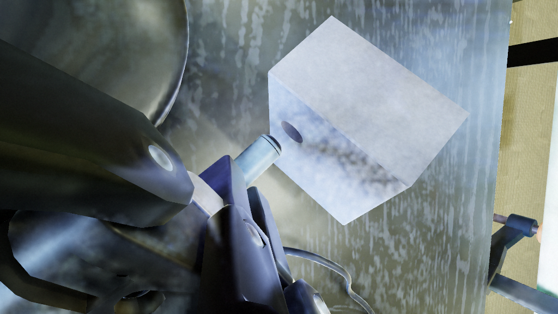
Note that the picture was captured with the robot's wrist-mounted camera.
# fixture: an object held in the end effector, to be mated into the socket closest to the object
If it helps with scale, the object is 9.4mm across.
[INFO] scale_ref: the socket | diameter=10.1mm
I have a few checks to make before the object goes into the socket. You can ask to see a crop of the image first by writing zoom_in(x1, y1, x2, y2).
zoom_in(220, 100, 320, 200)
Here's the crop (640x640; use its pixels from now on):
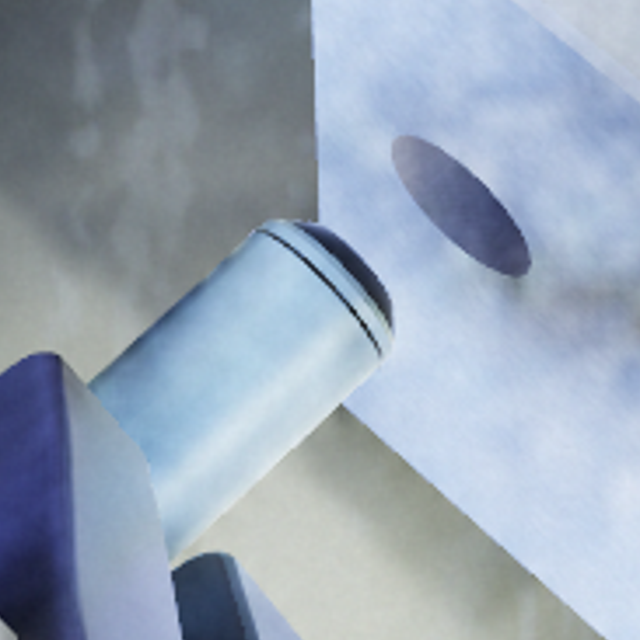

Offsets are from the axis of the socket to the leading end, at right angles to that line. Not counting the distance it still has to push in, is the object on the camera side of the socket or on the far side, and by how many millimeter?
On the camera side, 4 mm.

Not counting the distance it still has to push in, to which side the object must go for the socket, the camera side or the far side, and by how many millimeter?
To the far side, 4 mm.

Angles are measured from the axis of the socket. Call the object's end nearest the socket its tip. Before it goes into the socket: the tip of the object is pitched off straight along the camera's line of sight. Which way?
Toward the lens

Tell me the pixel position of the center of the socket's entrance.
(459, 207)

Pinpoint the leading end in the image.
(357, 262)

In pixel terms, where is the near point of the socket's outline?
(484, 184)

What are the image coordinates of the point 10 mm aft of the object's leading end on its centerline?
(212, 395)

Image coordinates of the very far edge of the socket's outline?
(437, 228)

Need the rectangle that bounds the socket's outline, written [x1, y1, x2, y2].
[390, 135, 530, 276]

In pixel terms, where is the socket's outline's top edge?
(393, 139)

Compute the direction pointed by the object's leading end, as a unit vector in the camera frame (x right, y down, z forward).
[0.71, -0.67, 0.21]

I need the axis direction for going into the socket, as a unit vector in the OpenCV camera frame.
[0.68, -0.68, 0.25]

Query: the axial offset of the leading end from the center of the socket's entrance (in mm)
7 mm

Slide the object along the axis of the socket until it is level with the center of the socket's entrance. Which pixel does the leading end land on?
(457, 164)

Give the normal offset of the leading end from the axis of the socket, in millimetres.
5 mm
